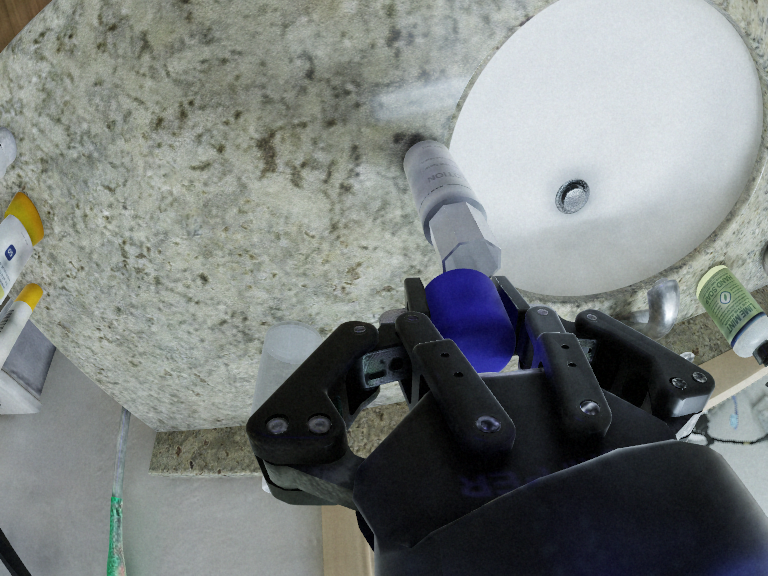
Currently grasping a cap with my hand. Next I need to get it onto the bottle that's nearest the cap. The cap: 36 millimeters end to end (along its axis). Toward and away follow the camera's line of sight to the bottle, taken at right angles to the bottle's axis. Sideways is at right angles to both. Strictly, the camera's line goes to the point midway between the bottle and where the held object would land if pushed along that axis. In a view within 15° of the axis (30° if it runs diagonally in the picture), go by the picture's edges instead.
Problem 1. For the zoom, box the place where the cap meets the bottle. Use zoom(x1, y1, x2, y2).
zoom(330, 190, 550, 410)
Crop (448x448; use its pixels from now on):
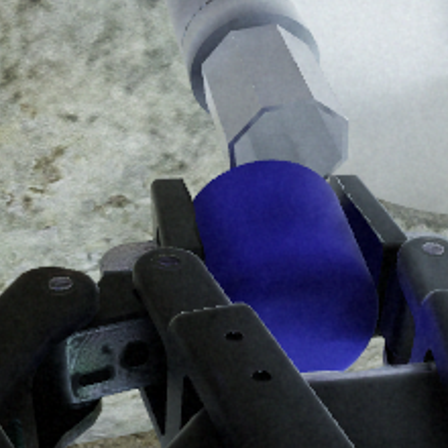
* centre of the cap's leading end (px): (262, 230)
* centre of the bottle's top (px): (290, 152)
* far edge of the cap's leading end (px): (284, 287)
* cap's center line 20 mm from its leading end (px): (279, 288)
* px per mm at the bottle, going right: 4.3
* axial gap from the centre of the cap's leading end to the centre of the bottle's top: 14.5 mm
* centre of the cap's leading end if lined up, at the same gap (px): (307, 195)
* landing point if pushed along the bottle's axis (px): (248, 186)

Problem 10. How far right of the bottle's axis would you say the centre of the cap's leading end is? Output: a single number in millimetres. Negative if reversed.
-12.0

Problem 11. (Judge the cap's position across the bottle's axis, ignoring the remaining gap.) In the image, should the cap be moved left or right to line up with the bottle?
Right

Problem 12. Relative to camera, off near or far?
Far

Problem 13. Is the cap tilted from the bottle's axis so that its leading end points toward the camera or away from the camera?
away

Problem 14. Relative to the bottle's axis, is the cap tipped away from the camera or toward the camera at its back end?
toward
